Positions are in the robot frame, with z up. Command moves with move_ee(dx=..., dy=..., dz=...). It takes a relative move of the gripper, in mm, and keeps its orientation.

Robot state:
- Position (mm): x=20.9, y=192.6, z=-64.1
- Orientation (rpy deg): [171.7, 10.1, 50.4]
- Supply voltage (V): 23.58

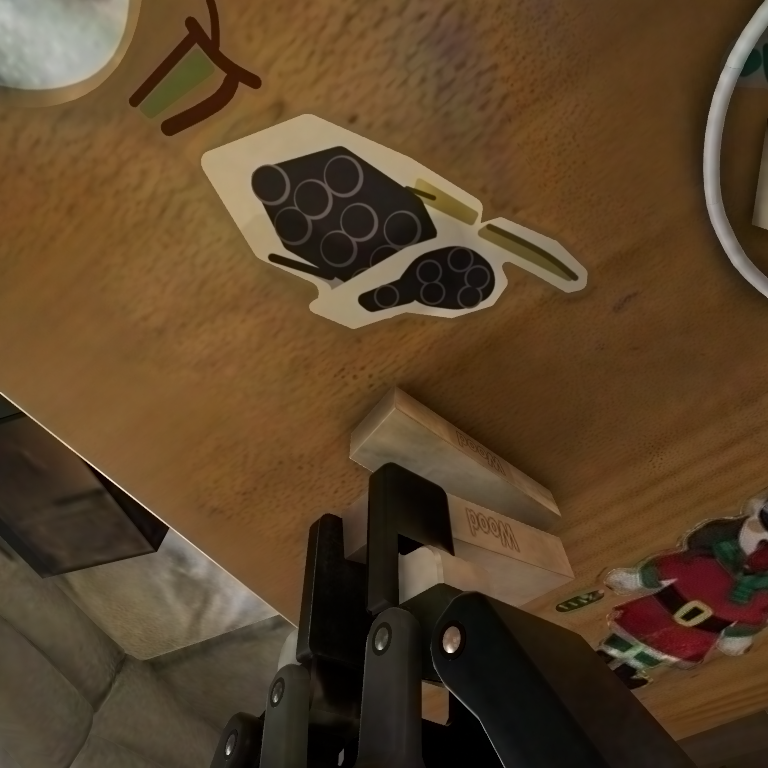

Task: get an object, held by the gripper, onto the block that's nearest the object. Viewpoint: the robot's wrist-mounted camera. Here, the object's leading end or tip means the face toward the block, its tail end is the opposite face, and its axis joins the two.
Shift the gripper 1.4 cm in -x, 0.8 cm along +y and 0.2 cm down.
move_ee(dx=-14.0, dy=8.0, dz=-2.0)

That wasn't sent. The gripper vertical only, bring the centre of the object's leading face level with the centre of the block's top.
move_ee(dx=0.0, dy=0.0, dz=-13.9)
